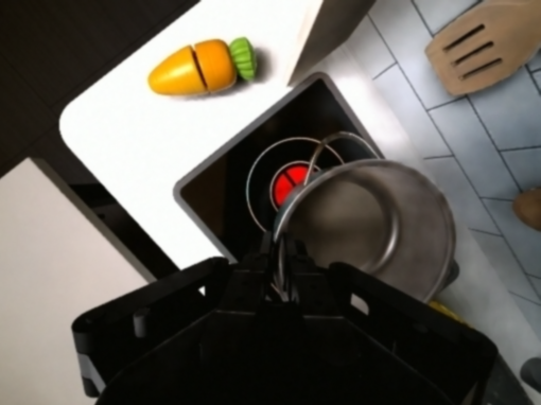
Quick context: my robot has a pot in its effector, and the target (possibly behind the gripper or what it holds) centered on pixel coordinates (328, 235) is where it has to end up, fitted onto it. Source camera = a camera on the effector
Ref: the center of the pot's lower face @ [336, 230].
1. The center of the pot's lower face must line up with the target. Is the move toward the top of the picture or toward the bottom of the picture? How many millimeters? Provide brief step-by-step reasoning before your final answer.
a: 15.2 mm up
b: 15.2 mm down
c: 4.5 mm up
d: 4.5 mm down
Leading end at [336, 230], target at [328, 235]
Gap along the axis ≈ 42.9 mm
Pushed straight on, it lands at [320, 221]
Its miss has a component of 14.3 px toward the top of the picture
Scale that way ≈ 0.94 px/mm
Offset = 14.3 / 0.94 = 15.2 mm
Answer: b

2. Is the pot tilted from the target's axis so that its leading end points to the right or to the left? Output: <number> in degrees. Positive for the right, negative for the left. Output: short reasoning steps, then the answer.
Leading end at [336, 230]
50 mm back along its center line: [365, 254]
If it were straight, that would be at [365, 248]
The difference has a component of 0.3 px to the left
At about 1.48 px/mm, that's 0.3 / 1.48 = 0.2 mm
Its rear end leans asin(0.2 / 50) = 0° that way
Answer: 0

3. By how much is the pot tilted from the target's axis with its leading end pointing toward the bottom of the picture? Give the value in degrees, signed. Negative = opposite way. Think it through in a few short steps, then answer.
Leading end at [336, 230]
50 mm back along its center line: [365, 254]
If it were straight, that would be at [365, 248]
The difference has a component of 6.1 px toward the bottom of the picture
At about 1.5 px/mm, that's 6.1 / 1.5 = 4.1 mm
Its rear end leans asin(4.1 / 50) = 5° that way, so its leading end points toward the top of the picture
Answer: -5

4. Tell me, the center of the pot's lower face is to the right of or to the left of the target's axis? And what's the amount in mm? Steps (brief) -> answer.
Leading end at [336, 230], target at [328, 235]
Gap along the axis ≈ 42.9 mm
Pushed straight on, it lands at [320, 221]
Its miss has a component of 8.3 px to the left
Scale that way ≈ 0.93 px/mm
Offset = 8.3 / 0.93 = 8.9 mm
Answer: Left, 8.9 mm
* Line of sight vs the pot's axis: 28 deg
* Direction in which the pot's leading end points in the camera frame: [-0.09, -0.19, 0.98]
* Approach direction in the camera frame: [-0.10, -0.11, 0.99]
